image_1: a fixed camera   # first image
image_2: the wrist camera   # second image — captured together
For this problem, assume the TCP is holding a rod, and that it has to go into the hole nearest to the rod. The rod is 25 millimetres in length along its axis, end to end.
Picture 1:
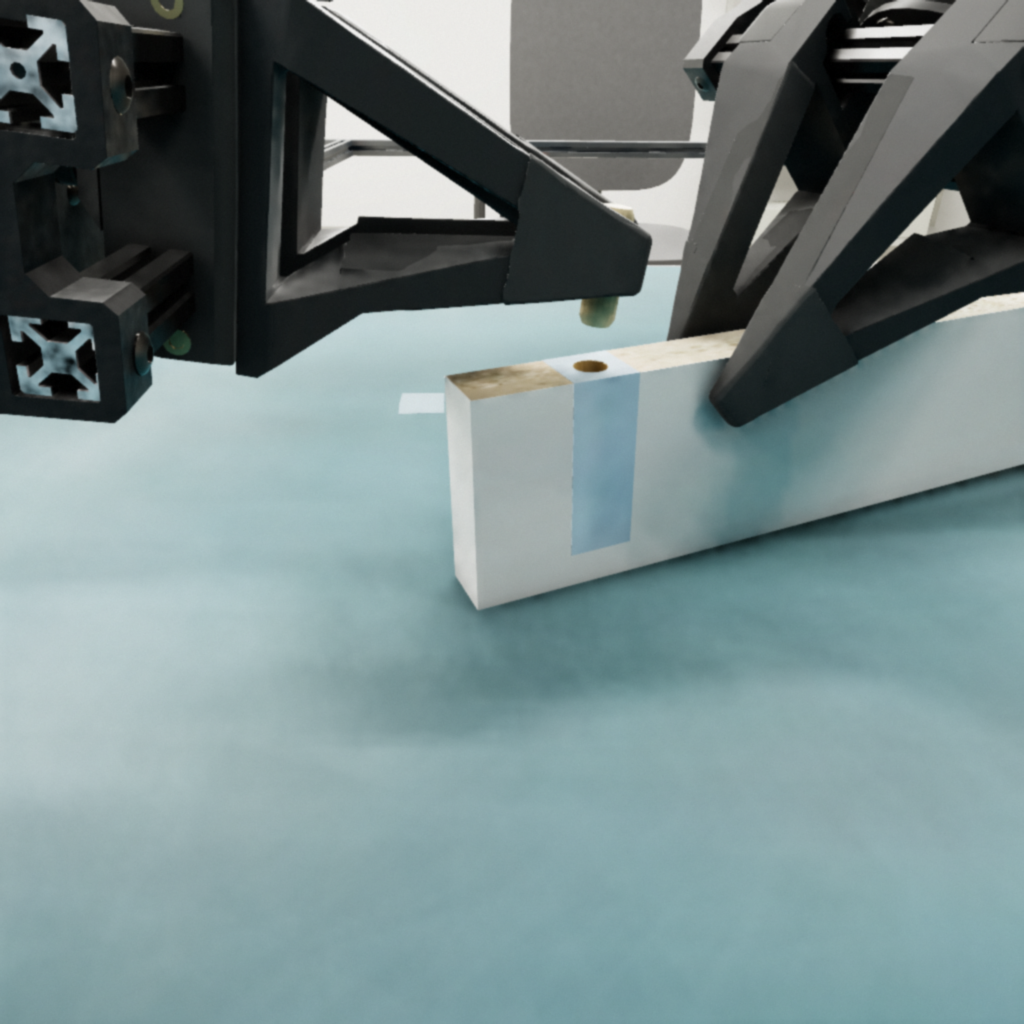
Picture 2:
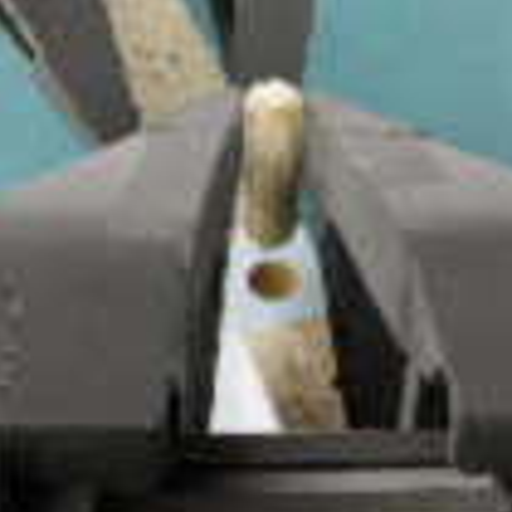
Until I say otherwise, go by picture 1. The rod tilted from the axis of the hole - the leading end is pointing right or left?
Left
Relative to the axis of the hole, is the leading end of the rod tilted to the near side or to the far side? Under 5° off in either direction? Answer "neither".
neither
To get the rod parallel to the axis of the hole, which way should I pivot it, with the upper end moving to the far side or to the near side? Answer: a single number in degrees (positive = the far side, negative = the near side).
-1
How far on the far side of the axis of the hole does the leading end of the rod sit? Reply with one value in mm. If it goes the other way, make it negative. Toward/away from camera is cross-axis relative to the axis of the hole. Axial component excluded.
0.6
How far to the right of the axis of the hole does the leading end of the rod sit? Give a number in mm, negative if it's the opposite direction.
0.6
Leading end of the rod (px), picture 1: x=595, y=323
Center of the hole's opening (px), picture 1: x=590, y=366
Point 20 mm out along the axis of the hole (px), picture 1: x=595, y=277
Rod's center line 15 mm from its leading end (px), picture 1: x=608, y=254
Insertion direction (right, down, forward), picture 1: [0.00, 0.86, 0.50]
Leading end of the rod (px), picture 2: x=270, y=234
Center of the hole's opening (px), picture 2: x=272, y=280
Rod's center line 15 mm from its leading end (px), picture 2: x=272, y=152
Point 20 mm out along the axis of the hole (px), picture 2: x=275, y=189
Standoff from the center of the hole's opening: 9.7 mm
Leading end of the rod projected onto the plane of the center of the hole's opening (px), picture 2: x=268, y=277
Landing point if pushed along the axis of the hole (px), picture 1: x=593, y=365
